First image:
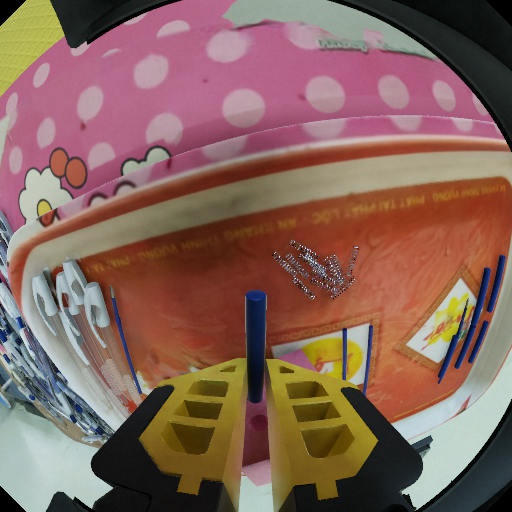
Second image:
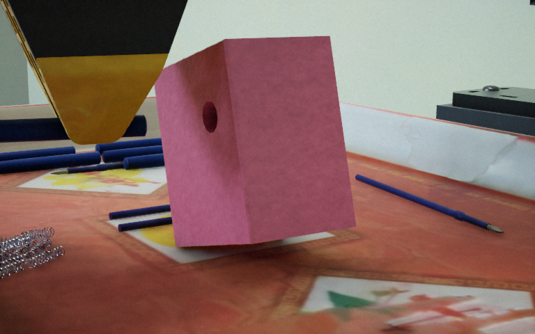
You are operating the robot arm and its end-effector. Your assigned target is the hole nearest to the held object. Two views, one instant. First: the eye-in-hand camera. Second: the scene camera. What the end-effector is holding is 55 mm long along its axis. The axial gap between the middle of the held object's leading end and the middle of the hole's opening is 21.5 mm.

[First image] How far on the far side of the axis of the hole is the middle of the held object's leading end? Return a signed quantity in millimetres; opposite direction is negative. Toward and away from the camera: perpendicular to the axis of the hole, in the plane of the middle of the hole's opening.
0.7

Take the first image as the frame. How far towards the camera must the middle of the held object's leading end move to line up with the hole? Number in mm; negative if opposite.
0.7

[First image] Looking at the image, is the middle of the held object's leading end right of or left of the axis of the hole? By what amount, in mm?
right, 2.9 mm

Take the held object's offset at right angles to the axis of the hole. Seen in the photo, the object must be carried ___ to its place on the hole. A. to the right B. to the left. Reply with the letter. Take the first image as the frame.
B

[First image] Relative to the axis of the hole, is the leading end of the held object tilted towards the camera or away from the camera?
away

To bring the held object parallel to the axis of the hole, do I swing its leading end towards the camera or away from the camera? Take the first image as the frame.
towards

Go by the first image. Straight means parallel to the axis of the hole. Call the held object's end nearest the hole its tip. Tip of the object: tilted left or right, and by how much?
Left by 11°

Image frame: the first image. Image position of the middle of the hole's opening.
(259, 422)

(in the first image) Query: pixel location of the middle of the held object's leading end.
(255, 397)

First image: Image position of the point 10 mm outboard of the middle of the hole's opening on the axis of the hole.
(255, 413)

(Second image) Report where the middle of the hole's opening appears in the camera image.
(209, 116)

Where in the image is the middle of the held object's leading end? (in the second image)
(145, 125)

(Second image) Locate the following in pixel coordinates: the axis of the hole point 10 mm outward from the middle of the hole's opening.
(182, 119)

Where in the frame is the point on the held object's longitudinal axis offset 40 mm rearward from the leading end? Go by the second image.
(13, 130)

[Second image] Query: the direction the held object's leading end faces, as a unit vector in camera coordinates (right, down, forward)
[0.94, -0.06, 0.33]

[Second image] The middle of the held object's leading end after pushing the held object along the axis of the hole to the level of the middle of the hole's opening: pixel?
(206, 120)

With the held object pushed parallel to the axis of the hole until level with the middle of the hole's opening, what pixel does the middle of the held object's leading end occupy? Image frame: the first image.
(264, 419)

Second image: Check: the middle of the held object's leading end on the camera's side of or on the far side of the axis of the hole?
far side

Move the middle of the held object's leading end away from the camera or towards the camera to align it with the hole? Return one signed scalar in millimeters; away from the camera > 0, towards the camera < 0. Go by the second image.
-2.8
